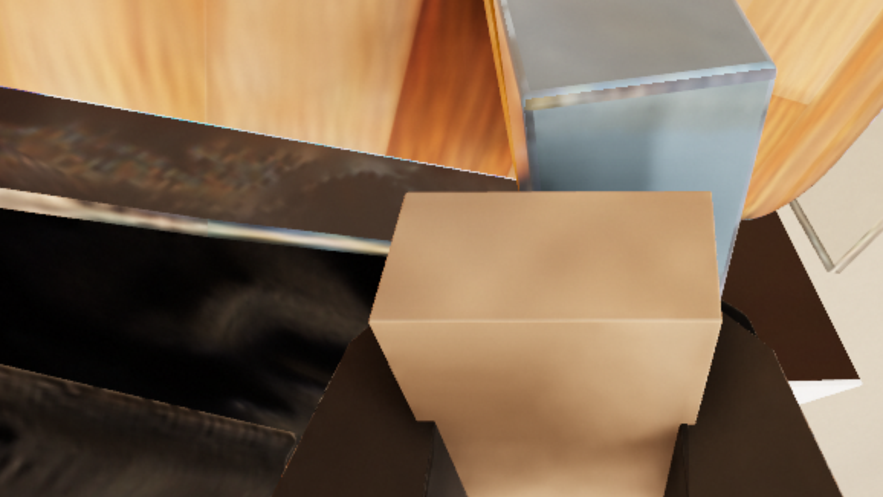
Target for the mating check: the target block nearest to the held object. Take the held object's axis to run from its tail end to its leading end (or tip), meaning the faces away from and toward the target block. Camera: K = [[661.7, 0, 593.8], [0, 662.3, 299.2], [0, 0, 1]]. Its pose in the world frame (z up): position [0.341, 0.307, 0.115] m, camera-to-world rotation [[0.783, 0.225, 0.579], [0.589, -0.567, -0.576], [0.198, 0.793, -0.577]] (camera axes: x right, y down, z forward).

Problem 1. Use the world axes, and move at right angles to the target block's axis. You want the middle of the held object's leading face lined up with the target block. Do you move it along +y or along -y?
+y
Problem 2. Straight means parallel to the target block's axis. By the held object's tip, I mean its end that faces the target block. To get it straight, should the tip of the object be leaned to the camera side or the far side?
Lean it 2° to the camera side.
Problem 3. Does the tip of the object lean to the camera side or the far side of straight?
It leans to the far side, by 2°.
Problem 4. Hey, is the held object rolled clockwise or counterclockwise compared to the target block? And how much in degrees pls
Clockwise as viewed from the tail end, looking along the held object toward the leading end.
0°
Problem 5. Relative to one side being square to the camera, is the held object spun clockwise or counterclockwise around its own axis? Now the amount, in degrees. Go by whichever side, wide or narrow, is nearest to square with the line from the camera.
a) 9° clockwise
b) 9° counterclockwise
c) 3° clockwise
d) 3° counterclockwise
d
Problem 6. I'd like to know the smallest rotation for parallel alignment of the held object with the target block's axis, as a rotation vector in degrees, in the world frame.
[-7, 10, 0]
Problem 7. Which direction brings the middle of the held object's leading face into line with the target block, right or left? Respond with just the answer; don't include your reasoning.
right
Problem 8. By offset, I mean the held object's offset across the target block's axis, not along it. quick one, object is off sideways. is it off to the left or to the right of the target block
to the left
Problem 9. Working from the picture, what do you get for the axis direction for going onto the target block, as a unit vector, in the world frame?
[0.00, 0.00, -1.00]
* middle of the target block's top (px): (640, 262)
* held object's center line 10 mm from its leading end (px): (566, 426)
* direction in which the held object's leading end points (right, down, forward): [0.01, -0.80, 0.59]
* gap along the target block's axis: 12.5 mm
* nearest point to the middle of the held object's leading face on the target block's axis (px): (663, 335)
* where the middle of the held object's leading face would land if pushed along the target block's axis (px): (553, 281)
